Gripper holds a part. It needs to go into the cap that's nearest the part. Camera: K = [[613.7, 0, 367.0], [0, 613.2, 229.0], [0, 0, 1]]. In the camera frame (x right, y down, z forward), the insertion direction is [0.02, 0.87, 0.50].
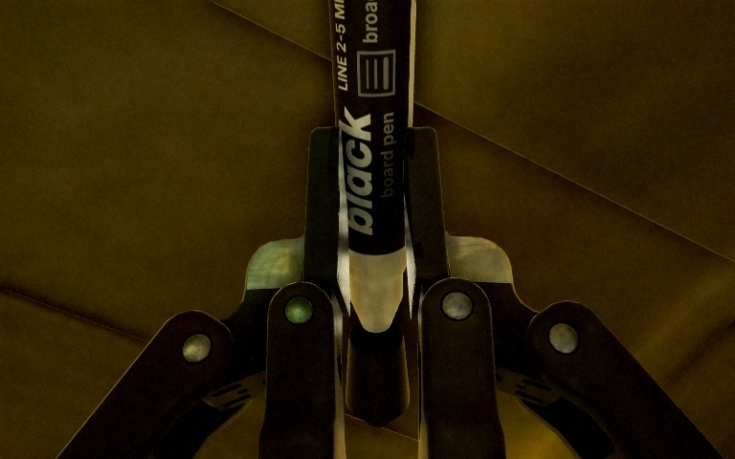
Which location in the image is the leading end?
(376, 323)
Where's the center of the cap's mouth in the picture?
(376, 337)
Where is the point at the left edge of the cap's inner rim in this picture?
(349, 338)
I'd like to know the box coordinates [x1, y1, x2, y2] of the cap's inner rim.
[350, 321, 402, 355]
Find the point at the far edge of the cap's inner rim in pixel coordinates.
(375, 321)
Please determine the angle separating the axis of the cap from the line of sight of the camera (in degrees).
50
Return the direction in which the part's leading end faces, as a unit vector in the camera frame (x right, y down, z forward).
[0.02, 0.86, 0.52]
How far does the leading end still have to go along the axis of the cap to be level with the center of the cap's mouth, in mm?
3.1 mm
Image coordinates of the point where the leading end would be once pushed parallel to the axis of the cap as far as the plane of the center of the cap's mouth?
(376, 332)
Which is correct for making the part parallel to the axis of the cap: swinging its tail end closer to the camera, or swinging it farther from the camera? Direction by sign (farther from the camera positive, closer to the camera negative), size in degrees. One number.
+1
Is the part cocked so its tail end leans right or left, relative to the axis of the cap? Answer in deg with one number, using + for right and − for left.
0
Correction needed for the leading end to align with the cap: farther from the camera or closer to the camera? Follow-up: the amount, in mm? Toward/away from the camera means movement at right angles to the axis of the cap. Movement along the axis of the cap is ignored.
2.4 mm closer
